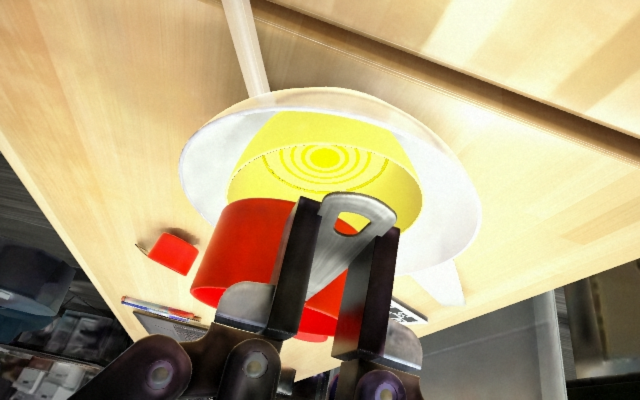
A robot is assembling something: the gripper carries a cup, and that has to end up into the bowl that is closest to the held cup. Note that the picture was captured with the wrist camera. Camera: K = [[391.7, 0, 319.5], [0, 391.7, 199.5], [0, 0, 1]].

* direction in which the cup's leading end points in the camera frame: [0.22, -0.87, 0.45]
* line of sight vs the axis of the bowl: 60°
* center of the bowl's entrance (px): (323, 216)

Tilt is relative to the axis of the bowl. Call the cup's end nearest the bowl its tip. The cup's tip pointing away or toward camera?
toward

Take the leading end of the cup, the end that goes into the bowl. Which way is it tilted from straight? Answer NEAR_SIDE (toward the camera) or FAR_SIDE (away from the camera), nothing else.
NEAR_SIDE
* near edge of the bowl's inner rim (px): (351, 117)

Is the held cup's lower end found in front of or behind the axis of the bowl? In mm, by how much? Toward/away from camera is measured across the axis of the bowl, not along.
in front, 0.3 mm
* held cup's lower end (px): (294, 231)

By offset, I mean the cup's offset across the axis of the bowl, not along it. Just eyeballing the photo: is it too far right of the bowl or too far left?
It's too far left.

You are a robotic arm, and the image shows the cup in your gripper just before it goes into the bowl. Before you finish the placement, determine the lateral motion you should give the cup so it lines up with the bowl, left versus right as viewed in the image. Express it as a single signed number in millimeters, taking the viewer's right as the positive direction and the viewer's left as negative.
+14.6 mm

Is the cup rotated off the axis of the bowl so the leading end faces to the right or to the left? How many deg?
right, 1°
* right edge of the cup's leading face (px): (364, 249)
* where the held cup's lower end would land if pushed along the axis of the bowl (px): (299, 211)
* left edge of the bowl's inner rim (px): (183, 184)
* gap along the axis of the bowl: 14.3 mm
